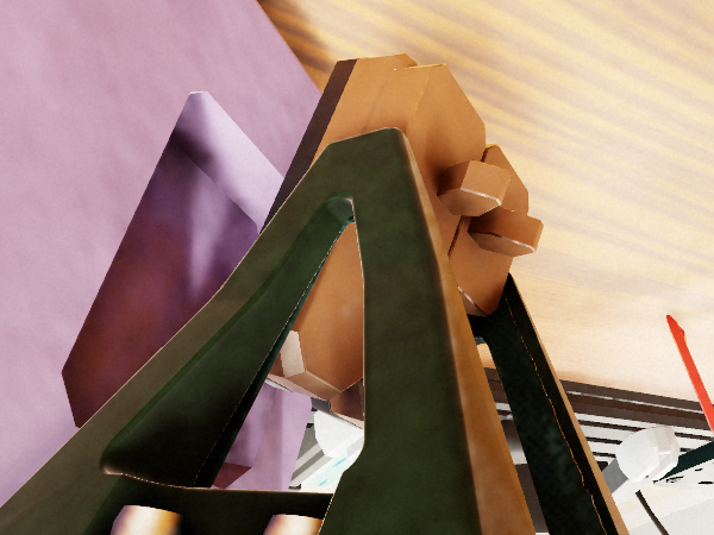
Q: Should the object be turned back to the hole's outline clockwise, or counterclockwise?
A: clockwise
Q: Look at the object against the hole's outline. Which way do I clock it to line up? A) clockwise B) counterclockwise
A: A
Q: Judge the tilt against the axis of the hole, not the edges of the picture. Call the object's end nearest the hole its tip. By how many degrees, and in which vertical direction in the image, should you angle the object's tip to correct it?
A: 6° down
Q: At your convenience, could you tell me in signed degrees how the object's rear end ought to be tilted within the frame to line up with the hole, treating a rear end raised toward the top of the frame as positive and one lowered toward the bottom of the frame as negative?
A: +6°
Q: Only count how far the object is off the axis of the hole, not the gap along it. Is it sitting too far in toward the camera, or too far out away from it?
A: Too far out away from it
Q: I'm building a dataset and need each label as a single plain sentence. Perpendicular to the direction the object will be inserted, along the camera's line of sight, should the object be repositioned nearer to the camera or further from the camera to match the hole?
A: It should be repositioned nearer to the camera.
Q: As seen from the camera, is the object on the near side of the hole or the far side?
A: far
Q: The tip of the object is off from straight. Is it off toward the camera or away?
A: away
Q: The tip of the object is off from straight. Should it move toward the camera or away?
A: toward
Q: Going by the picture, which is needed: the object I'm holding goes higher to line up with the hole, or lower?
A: lower
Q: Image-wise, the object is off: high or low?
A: High
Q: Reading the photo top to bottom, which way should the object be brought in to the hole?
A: Toward the bottom
